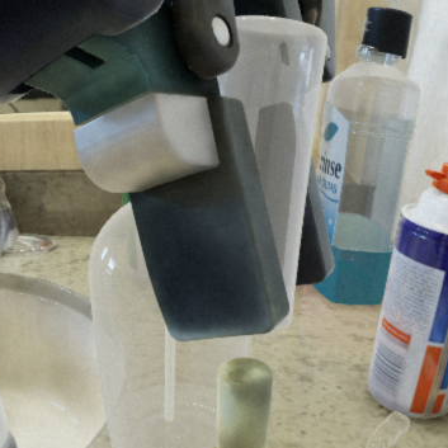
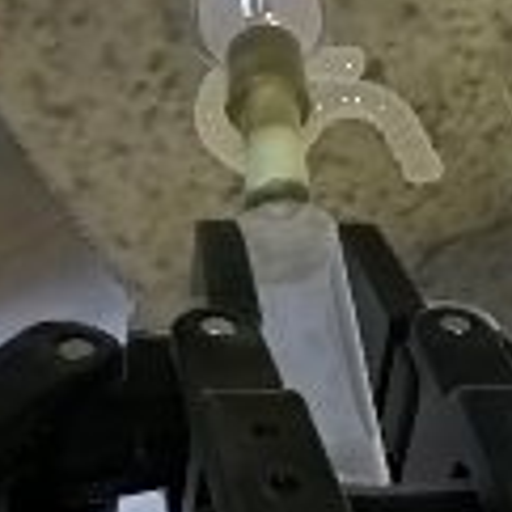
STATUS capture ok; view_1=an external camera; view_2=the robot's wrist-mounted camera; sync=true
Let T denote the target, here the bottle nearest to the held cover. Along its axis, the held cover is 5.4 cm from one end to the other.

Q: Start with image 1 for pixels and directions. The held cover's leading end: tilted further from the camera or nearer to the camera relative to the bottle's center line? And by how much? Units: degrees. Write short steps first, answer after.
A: If it were straight, the held cover would be seen about 62° from end-on
It's seen about 66° from end-on
Its back end leans 66 - 62 = 4° further from the camera, so its leading end points nearer to the camera
Answer: 4° nearer
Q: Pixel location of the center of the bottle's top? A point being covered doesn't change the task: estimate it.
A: [245, 370]
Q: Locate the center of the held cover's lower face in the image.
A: [239, 313]
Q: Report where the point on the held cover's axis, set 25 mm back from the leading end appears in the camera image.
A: [248, 186]
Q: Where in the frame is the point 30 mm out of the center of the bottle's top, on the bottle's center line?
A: [254, 233]
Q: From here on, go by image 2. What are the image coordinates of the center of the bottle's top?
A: [278, 201]
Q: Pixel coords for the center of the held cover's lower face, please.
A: [280, 244]
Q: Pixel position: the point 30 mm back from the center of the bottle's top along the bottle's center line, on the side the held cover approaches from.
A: [288, 322]
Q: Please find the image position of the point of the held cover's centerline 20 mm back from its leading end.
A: [294, 329]
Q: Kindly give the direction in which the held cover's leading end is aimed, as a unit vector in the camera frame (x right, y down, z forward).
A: [0.00, -0.61, 0.79]
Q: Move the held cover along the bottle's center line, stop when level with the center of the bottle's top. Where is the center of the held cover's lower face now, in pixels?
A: [276, 194]
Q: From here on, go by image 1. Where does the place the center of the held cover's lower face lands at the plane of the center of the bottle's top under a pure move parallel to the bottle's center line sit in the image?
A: [236, 369]
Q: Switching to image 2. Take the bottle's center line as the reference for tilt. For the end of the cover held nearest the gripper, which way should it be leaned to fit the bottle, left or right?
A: left
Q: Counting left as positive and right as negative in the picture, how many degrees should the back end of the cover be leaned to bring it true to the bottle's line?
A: 4°
